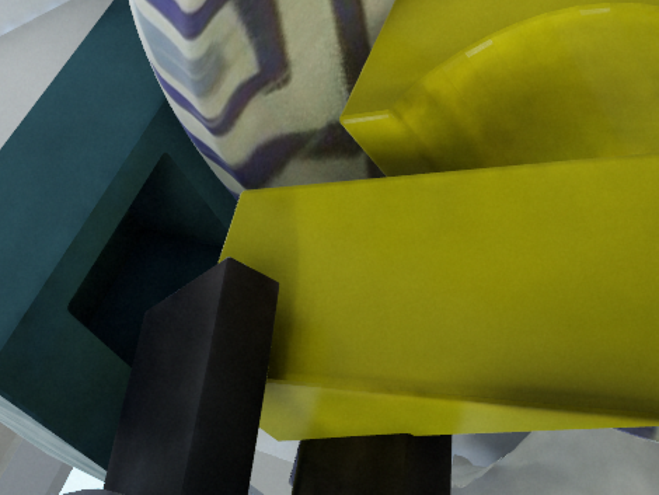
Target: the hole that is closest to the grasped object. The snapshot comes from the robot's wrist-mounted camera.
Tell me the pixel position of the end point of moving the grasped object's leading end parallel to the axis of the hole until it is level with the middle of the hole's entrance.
(151, 290)

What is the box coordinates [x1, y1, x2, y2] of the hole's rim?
[65, 150, 239, 394]

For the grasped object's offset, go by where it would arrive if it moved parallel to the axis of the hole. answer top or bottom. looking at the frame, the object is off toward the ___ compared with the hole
bottom

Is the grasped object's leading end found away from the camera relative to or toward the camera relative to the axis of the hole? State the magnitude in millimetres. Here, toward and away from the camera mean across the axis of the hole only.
toward, 1.9 mm

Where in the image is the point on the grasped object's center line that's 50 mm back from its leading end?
(639, 327)

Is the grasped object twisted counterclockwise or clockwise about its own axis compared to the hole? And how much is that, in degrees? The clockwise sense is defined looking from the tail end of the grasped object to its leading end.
counterclockwise, 4.2 degrees

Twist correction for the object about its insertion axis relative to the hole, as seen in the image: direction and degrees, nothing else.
clockwise 4.2°

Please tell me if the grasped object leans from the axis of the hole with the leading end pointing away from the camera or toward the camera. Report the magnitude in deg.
toward, 0.3 degrees

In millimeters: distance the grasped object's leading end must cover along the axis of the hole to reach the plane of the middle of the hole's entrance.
22.2 mm

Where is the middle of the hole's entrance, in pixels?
(162, 273)

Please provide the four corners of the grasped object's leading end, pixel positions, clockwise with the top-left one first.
(239, 188), (317, 273), (275, 442), (179, 372)

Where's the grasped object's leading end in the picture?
(257, 315)

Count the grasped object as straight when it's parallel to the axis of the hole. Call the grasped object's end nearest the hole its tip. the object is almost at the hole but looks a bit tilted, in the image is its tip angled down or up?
its tip is angled down.

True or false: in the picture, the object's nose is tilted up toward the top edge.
False

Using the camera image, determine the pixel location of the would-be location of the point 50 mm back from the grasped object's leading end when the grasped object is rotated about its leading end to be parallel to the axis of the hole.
(636, 407)
